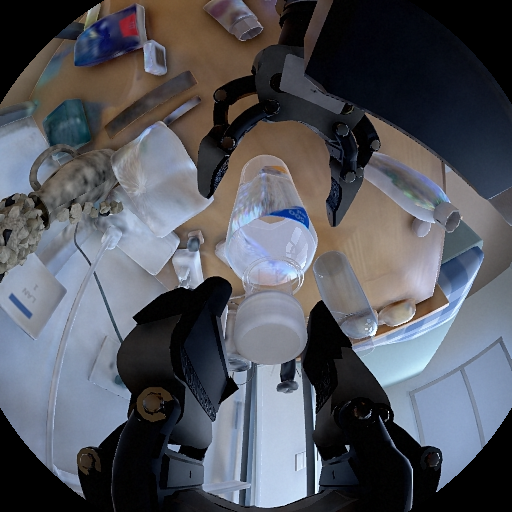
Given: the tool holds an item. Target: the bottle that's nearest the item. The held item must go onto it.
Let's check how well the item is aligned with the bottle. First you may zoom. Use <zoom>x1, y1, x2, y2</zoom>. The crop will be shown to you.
<zoom>190, 260, 310, 380</zoom>
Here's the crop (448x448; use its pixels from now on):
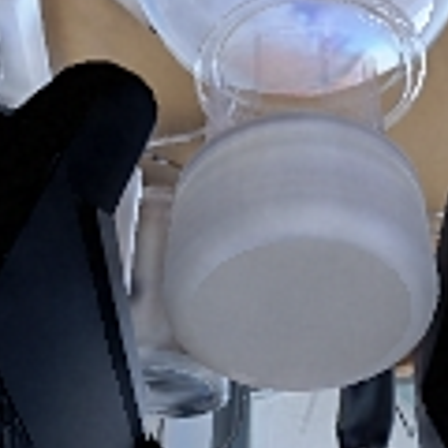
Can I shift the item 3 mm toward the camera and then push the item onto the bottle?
No. That move goes the wrong way. Tilt the item's rear end 14.7 deg away from the camera, pivoting on its leading end. Shift the item 3 mm away from the camera. Then guide it straight on.
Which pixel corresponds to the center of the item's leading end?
[298, 211]
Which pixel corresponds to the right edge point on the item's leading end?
[421, 204]
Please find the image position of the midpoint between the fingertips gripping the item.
[297, 207]
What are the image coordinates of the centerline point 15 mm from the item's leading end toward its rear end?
[300, 302]
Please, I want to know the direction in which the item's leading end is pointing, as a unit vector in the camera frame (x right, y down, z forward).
[0.04, -0.40, 0.91]
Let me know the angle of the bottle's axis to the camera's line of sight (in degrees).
51.5 deg
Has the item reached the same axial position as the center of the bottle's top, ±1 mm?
no
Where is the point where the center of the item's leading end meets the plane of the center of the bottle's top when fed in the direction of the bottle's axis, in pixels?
[296, 147]
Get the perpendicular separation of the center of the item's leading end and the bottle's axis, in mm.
3 mm
